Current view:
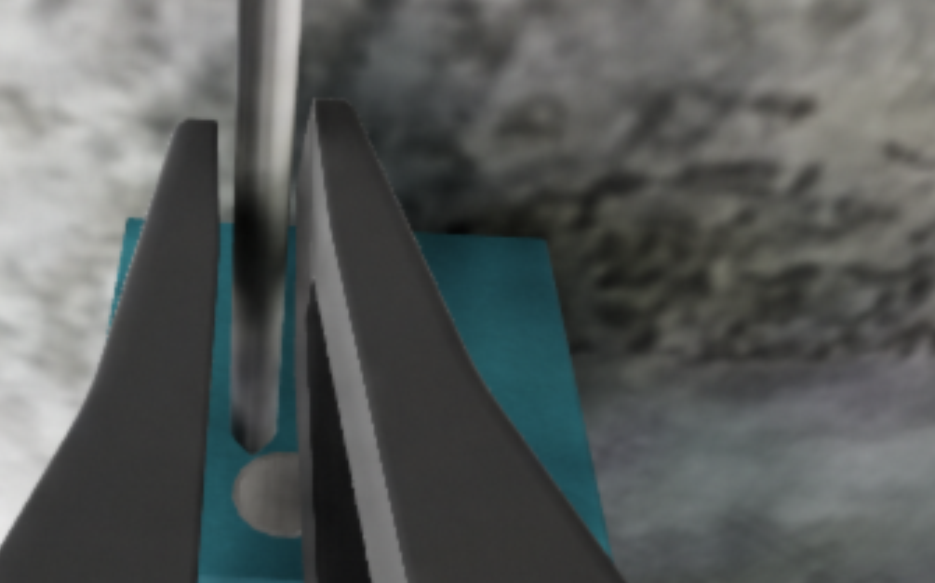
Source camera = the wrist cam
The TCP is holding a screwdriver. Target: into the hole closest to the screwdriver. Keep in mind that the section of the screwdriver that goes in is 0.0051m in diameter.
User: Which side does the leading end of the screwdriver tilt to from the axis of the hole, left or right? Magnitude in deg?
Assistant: 0°
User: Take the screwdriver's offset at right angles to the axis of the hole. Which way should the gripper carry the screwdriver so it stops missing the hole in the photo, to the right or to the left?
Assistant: It should carry it to the right.
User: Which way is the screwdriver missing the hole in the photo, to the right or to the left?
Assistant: It's missing it to the left.
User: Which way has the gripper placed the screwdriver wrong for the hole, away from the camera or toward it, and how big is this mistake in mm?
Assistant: Away from the camera, 1.4 mm.
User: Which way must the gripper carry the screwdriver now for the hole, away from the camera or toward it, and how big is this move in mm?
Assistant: Toward the camera, 1.4 mm.
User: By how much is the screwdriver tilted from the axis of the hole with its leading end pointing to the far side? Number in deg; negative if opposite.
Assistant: +7
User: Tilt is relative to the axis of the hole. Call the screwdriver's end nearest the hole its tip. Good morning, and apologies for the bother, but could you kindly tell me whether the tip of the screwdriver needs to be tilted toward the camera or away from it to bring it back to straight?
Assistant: Toward
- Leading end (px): (252, 451)
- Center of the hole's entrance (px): (285, 493)
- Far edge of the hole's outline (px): (287, 456)
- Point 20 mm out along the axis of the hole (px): (295, 372)
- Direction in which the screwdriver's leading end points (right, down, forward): [-0.03, 0.66, 0.75]
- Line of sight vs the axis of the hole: 38°
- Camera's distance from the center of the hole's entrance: 14.6 cm
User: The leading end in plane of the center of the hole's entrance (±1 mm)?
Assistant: No
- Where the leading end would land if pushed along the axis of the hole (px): (250, 481)
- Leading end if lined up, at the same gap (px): (288, 464)
